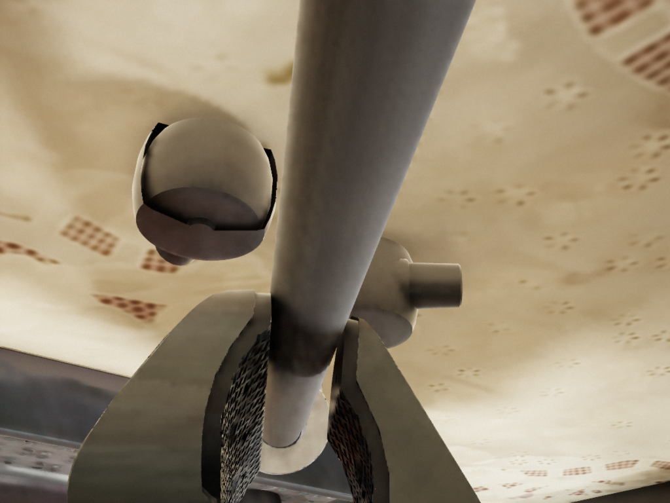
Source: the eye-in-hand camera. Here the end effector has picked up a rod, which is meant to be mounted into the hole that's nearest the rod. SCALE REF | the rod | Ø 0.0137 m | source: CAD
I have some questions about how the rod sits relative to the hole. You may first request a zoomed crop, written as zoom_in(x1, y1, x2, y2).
zoom_in(230, 383, 350, 503)
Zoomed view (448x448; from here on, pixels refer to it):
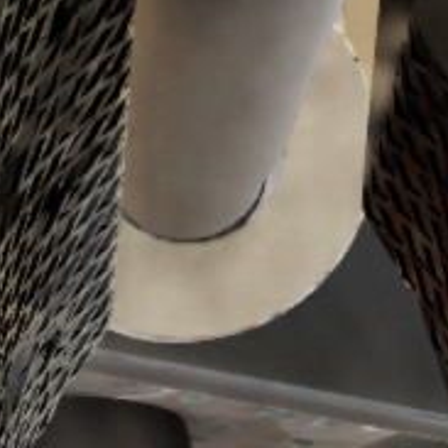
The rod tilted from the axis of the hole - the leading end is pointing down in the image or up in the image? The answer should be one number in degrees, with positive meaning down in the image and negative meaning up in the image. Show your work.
Leading end at [186, 158]
30 mm back along its center line: [206, 75]
If it were straight, that would be at [198, 130]
The difference has a component of 54.9 px up in the image
At about 14.71 px/mm, that's 54.9 / 14.71 = 3.7 mm
Its back end leans asin(3.7 / 30) = 7° that way, so its leading end points down in the image
Final answer: 7
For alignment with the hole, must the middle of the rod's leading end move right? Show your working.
Leading end at [186, 158], hole at [188, 142]
Gap along the axis ≈ 19.7 mm
Pushed straight in, it lands at [180, 173]
Its miss has a component of 8.1 px left
Scale that way ≈ 11.72 px/mm
Offset = 8.1 / 11.72 = 0.7 mm
Final answer: yes
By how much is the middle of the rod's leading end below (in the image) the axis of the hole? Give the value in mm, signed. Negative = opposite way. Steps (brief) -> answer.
Leading end at [186, 158], hole at [188, 142]
Gap along the axis ≈ 19.7 mm
Pushed straight in, it lands at [180, 173]
Its miss has a component of 30.2 px down in the image
Scale that way ≈ 11.96 px/mm
Offset = 30.2 / 11.96 = 2.5 mm
Final answer: 2.5
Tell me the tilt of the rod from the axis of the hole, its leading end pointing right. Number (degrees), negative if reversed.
-1
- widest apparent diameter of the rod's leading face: 164 px
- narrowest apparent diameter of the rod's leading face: 160 px
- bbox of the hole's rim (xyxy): [91, 44, 286, 243]
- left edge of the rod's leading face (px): [105, 157]
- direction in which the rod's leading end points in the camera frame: [-0.11, 0.40, 0.91]
